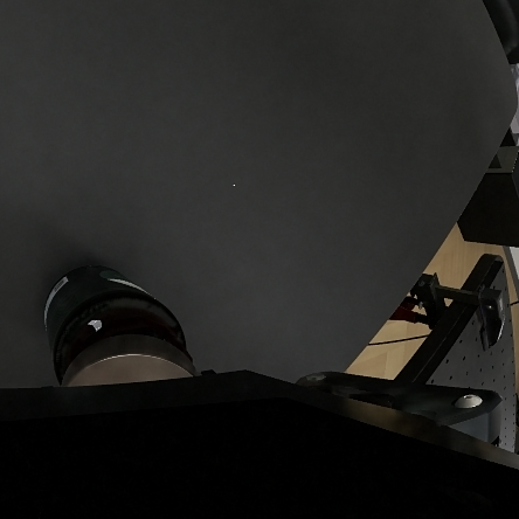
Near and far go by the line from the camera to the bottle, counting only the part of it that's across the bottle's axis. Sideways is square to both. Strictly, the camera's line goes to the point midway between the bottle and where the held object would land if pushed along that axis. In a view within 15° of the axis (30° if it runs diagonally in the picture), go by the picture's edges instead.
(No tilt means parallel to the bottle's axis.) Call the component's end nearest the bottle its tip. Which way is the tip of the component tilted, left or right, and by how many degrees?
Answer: Right, 12 degrees

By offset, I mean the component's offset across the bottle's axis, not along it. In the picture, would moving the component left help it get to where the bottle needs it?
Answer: No

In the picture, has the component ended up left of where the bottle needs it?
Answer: Yes

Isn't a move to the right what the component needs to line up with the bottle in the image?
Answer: Yes
